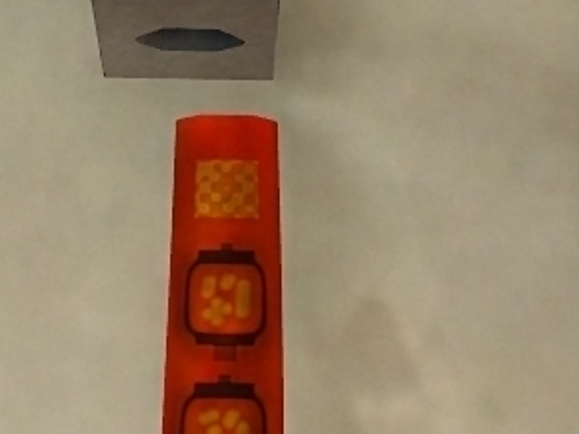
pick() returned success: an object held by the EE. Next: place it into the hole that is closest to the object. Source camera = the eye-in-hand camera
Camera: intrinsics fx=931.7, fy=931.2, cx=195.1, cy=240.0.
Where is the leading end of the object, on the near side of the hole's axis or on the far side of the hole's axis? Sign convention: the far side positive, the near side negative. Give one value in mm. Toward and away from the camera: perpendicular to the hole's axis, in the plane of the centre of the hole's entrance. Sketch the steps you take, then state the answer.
Leading end at (226, 119), hole at (190, 40)
Gap along the axis ≈ 15.9 mm
Pushed straight in, it lands at (228, 62)
Its miss has a component of 21.2 px to the far side
Scale that way ≈ 3.01 px/mm
Offset = 21.2 / 3.01 = 7.0 mm
So: +7.0

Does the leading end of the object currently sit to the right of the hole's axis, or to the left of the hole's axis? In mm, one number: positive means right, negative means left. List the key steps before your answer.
Leading end at (226, 119), hole at (190, 40)
Gap along the axis ≈ 15.9 mm
Pushed straight in, it lands at (228, 62)
Its miss has a component of 39.3 px right
Scale that way ≈ 4.48 px/mm
Offset = 39.3 / 4.48 = 8.8 mm
So: +8.8

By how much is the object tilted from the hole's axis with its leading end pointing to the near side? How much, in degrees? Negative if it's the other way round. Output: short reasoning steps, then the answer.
If it were straight, the object would be seen about 53° from end-on
It's seen about 56° from end-on
Its rear end leans 56 - 53 = 3° to the far side, so its leading end points to the near side
So: +3

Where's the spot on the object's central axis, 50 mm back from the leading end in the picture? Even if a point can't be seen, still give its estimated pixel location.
(224, 334)

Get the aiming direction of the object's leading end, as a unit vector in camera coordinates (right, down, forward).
[0.03, -0.89, 0.45]

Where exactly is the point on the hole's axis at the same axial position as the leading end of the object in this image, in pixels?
(186, 97)
